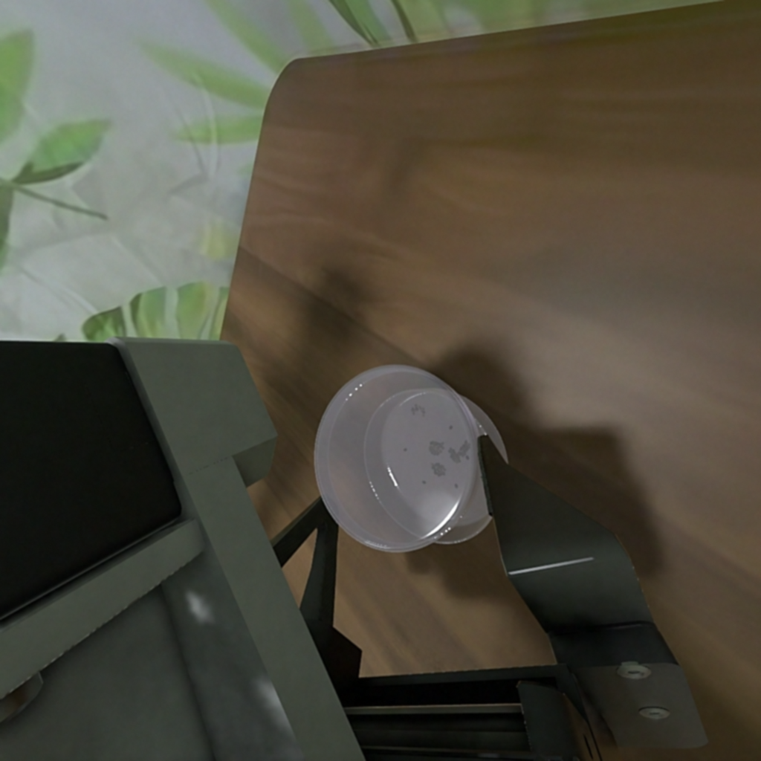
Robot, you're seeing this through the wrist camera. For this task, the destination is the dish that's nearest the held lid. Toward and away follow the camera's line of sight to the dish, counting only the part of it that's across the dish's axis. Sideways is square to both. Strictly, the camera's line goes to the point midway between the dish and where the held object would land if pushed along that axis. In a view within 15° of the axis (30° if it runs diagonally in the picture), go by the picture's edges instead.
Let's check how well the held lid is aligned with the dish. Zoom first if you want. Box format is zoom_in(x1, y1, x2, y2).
zoom_in(220, 240, 580, 600)
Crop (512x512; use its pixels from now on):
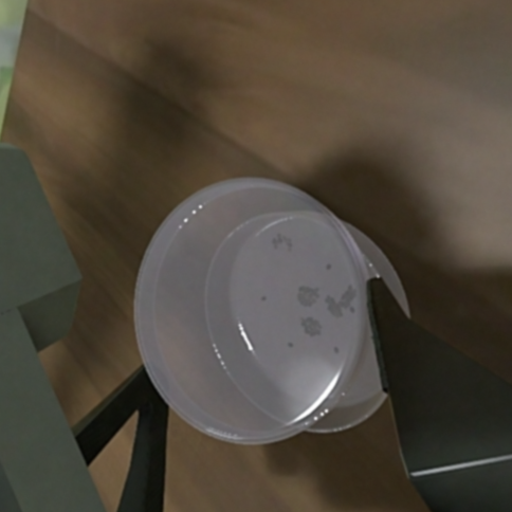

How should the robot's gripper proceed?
Tilt the held lid's tail end 9° down in the image and 16° away from the camera, pivoting on its leading end. Move the held lid 13.2 mm down in the image. Then guide it straight on.
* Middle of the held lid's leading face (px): (247, 299)
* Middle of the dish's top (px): (285, 320)
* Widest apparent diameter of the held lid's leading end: 251 px
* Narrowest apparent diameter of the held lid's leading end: 220 px
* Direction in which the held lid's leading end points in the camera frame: [0.47, 0.23, 0.85]
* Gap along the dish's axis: 17.3 mm
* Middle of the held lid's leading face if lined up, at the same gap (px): (262, 333)
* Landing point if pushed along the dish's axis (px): (271, 289)
